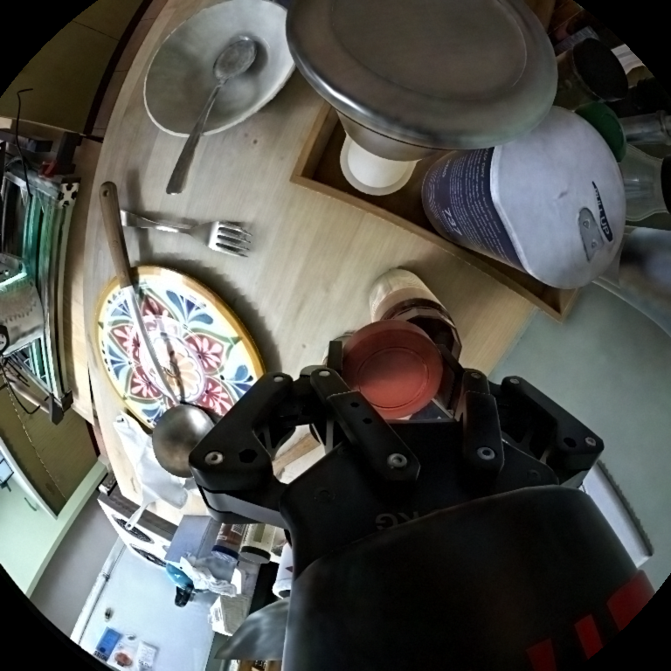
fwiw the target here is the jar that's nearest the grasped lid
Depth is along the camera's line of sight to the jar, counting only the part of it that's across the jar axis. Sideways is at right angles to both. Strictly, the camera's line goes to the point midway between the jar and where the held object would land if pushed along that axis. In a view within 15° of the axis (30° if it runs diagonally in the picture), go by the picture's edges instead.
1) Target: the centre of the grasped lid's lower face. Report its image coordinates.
(388, 365)
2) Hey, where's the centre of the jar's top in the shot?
(422, 353)
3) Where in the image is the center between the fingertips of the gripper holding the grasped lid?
(385, 356)
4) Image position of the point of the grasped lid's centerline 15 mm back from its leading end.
(392, 380)
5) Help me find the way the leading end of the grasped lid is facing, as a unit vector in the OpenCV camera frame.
[0.00, -0.40, 0.91]
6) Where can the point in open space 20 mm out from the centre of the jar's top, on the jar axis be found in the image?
(429, 372)
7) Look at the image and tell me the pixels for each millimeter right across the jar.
1.7
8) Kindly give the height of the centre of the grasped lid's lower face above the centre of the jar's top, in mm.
9 mm
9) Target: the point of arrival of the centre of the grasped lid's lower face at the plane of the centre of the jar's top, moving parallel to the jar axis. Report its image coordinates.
(386, 357)
